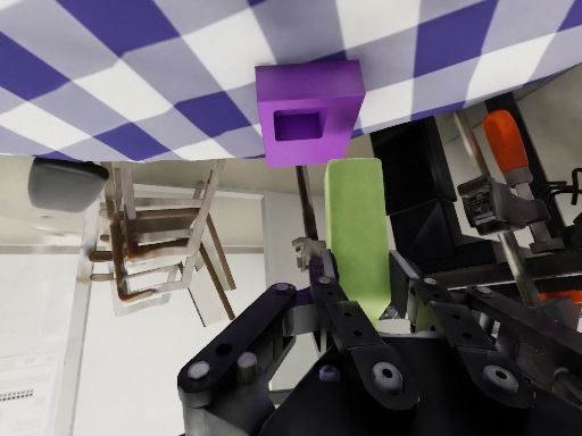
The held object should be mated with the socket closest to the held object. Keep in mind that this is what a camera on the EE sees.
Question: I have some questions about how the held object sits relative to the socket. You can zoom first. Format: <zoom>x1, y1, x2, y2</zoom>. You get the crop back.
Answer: <zoom>240, 60, 500, 320</zoom>
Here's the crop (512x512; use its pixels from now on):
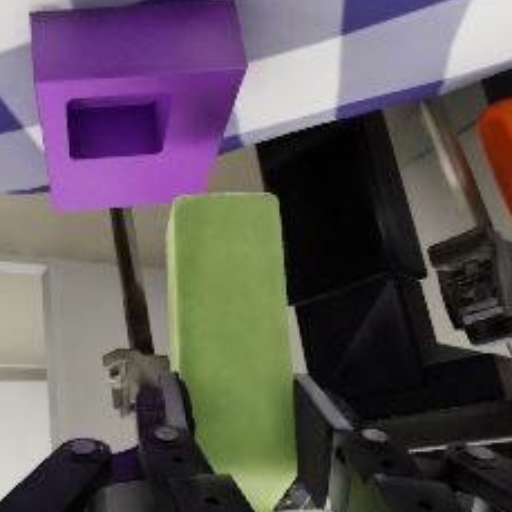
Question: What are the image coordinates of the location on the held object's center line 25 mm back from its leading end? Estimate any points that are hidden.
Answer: (222, 284)
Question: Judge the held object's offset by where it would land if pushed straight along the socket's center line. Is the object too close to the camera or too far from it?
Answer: Too far
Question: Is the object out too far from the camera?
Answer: Yes
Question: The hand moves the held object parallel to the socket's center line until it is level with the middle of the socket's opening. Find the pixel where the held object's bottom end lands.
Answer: (202, 122)
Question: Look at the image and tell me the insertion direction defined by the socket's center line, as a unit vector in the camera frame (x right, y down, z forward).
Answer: [-0.09, -0.95, 0.31]
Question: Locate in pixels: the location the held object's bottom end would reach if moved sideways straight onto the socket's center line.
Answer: (128, 217)
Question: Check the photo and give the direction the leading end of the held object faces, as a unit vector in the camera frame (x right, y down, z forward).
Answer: [-0.01, -0.98, 0.22]
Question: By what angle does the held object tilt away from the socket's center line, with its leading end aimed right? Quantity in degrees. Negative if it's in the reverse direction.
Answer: 6
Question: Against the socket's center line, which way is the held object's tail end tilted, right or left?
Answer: Left
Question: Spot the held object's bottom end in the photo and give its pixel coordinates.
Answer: (217, 210)
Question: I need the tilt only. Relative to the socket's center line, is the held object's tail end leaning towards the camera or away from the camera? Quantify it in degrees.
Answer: 4° away
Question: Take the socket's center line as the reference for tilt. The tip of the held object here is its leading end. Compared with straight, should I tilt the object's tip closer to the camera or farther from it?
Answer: Farther from the camera.
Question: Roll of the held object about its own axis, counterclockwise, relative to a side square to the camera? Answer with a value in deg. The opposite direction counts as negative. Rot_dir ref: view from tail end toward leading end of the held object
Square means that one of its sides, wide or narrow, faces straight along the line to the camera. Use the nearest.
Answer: -11
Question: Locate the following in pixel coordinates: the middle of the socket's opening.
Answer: (117, 128)
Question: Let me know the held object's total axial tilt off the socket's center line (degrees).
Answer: 7
